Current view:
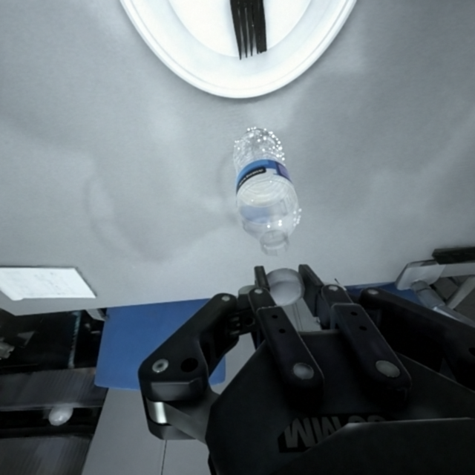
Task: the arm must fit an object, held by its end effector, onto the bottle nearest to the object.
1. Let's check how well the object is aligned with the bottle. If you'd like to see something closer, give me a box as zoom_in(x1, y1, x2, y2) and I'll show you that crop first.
zoom_in(240, 230, 340, 330)
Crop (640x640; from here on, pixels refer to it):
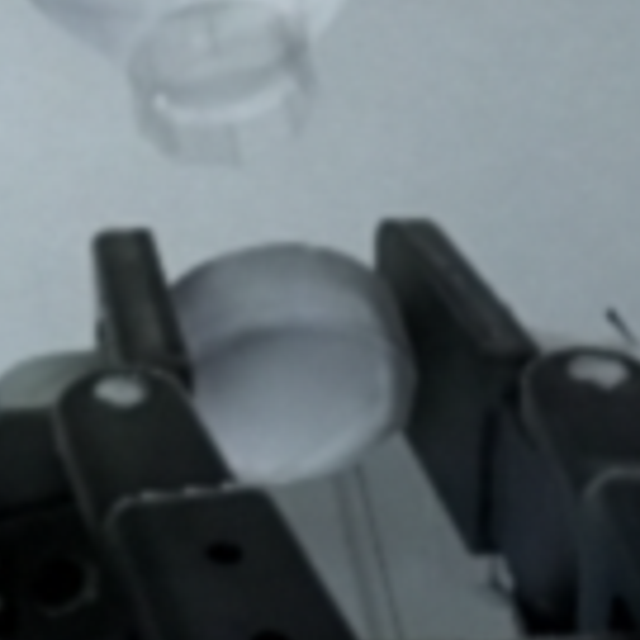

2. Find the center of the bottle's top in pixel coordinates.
(227,112)

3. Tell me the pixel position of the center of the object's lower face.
(268,325)

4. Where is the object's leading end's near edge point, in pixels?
(251,241)

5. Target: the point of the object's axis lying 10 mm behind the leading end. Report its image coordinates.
(284,394)

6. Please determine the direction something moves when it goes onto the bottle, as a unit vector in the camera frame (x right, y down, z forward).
[-0.03, -0.71, 0.70]

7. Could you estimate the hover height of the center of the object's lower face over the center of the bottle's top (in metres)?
0.0313

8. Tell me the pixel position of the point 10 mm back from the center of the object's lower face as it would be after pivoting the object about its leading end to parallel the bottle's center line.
(283,400)

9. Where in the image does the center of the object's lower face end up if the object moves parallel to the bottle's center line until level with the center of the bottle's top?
(228,125)

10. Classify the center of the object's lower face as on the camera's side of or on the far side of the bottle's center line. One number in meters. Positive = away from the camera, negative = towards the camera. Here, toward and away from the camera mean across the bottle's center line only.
0.0026

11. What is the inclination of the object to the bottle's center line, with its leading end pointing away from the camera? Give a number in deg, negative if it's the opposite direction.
6

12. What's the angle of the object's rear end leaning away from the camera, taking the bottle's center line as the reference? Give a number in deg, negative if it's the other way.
-6

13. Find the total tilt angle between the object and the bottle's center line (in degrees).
6
